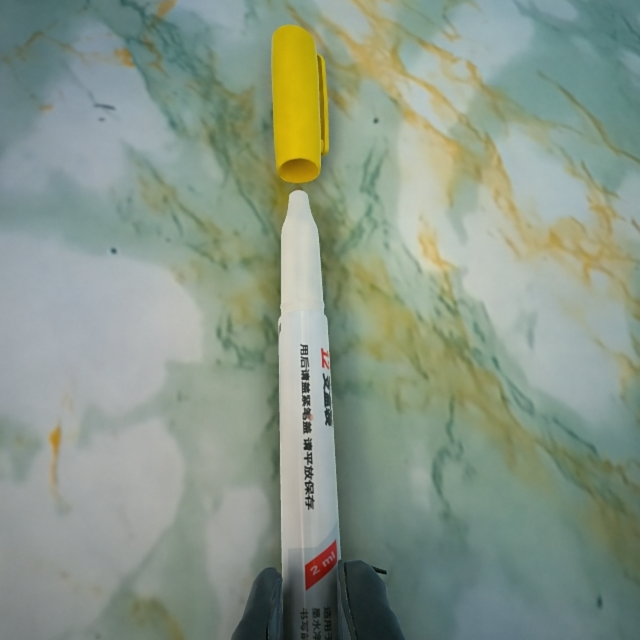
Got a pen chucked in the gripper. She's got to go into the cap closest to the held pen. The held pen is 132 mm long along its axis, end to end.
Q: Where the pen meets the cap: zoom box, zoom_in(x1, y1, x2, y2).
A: zoom_in(180, 80, 390, 290)
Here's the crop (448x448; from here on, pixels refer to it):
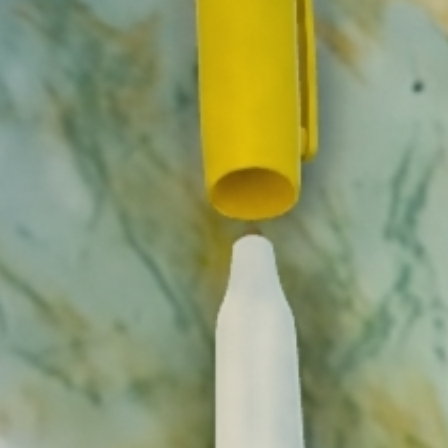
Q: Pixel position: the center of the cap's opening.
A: (253, 194)
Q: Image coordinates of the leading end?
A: (252, 226)
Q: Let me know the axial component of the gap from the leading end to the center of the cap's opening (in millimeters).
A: 8.5
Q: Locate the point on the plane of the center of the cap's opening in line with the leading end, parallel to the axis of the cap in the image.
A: (249, 160)
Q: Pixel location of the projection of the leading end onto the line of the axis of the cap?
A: (255, 258)
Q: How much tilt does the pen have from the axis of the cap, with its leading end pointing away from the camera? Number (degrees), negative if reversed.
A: 1
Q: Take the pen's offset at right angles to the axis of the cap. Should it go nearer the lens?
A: No
